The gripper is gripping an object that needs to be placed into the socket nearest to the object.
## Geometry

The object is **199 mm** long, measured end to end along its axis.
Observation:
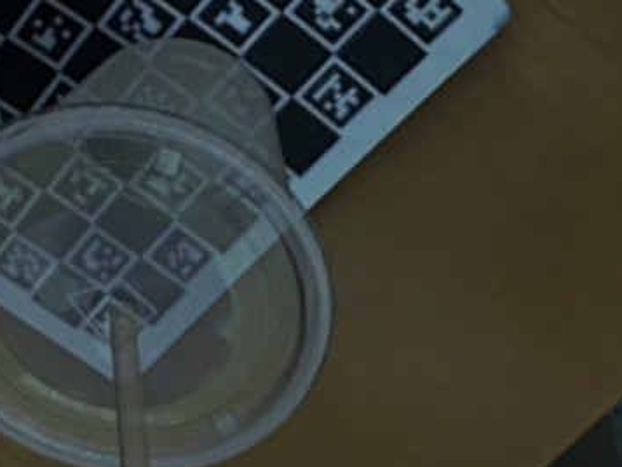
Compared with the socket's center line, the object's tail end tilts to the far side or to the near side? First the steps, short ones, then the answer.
Leading end at x=121, y=311
30 mm back along its center line: x=129, y=399
If it were straight, that would be at x=100, y=383
The difference has a component of 9.4 px to the far side
At about 3.81 px/mm, that's 9.4 / 3.81 = 2.5 mm
Its tail end leans asin(2.5 / 30) = 5° that way, so its leading end points to the near side
Final answer: Far side
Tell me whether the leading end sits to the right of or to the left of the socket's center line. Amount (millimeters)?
Right, 2.8 mm
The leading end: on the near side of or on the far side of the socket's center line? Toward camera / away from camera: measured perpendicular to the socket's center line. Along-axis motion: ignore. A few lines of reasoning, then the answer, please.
Leading end at x=121, y=311, socket at x=108, y=312
Gap along the axis ≈ 2.8 mm
Pushed straight in, it lands at x=123, y=305
Its miss has a component of 10.8 px to the near side
Scale that way ≈ 3.59 px/mm
Offset = 10.8 / 3.59 = 3.0 mm
Final answer: Near side
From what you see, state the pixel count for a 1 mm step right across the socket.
4.3
